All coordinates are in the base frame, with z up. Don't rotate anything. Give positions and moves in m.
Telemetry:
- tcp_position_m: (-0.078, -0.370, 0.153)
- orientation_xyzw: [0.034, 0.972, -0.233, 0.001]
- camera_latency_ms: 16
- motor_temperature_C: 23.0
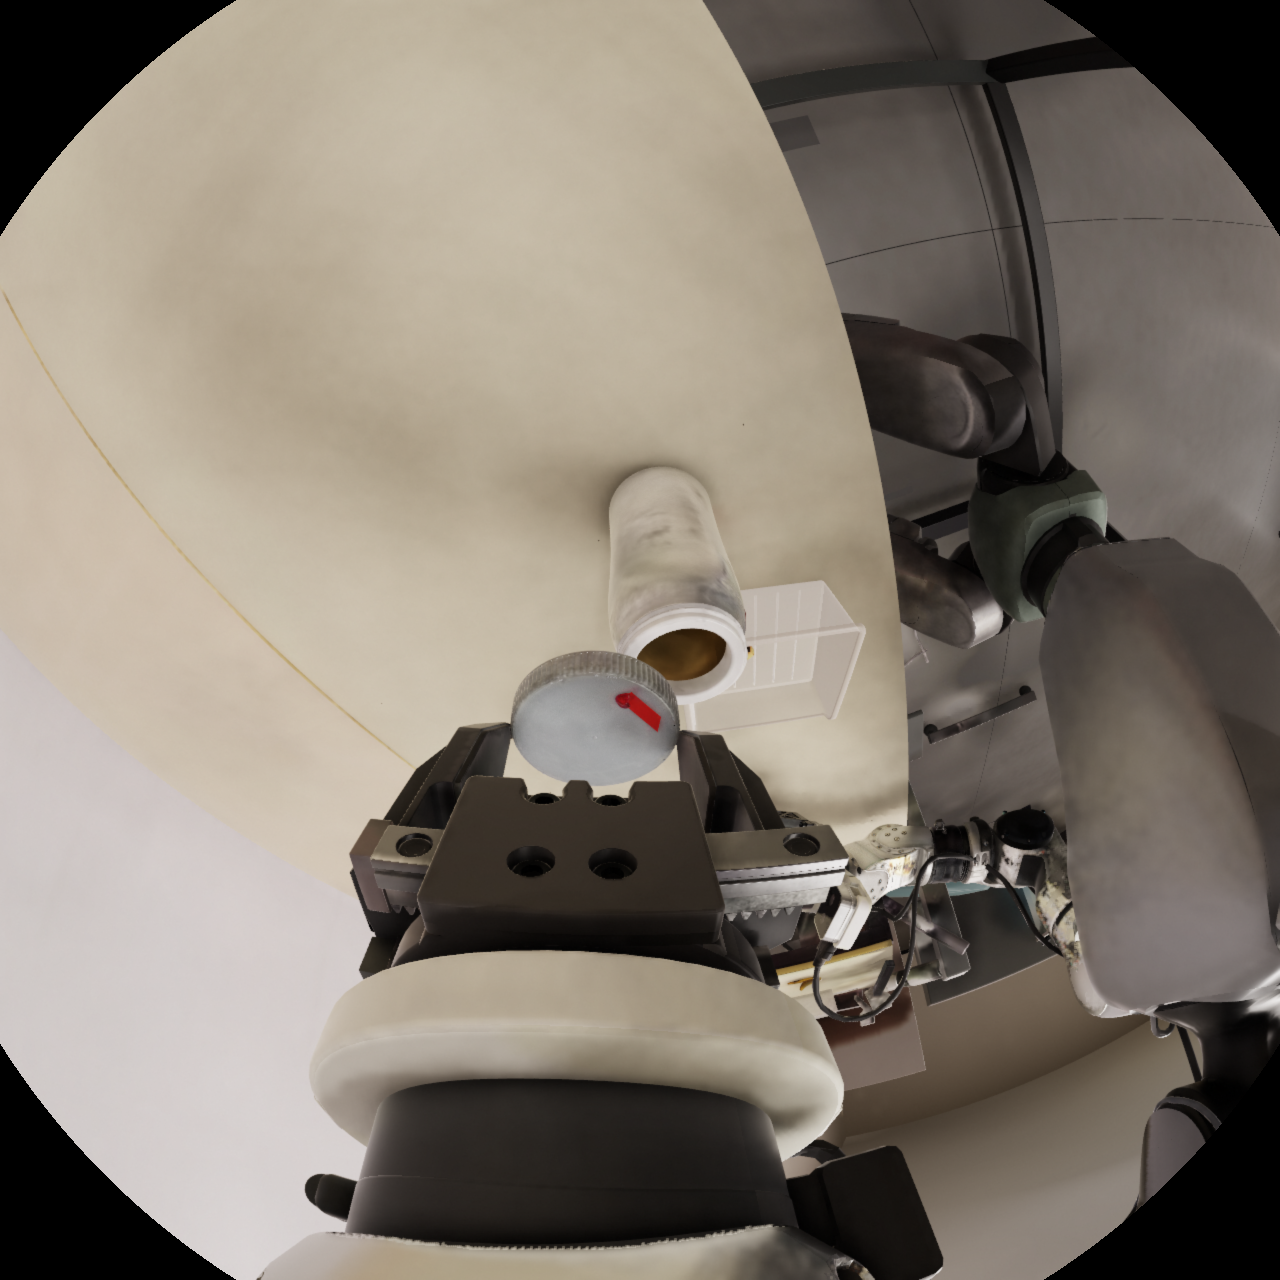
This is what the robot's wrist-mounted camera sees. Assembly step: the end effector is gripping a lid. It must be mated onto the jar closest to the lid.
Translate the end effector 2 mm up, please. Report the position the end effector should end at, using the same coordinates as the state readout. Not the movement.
(-0.078, -0.370, 0.155)
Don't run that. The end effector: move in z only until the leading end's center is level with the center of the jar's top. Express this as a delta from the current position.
(0.000, 0.000, -0.023)
